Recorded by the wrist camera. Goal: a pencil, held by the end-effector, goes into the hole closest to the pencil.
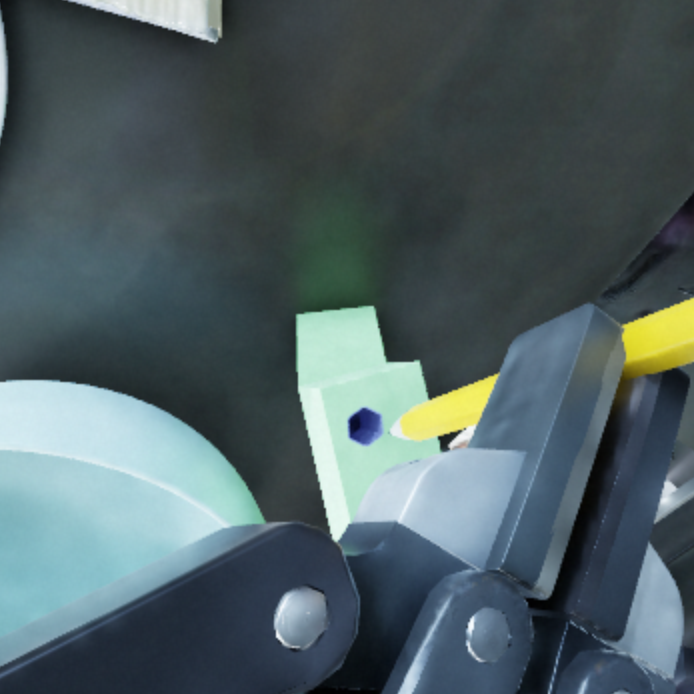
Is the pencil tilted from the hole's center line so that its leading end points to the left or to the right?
Left

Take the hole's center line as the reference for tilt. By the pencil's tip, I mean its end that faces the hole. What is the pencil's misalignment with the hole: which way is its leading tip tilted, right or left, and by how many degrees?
Left, 8 degrees

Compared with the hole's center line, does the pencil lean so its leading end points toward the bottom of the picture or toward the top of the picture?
Down

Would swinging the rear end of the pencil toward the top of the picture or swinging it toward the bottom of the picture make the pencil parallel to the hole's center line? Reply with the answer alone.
Down

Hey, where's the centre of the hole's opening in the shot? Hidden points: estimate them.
(365, 426)

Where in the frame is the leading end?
(389, 432)

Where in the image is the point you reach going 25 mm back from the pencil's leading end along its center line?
(436, 417)

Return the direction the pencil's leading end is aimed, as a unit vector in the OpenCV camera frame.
[-0.46, 0.33, 0.82]

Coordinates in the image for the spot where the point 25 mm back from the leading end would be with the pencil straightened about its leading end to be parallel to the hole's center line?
(422, 442)
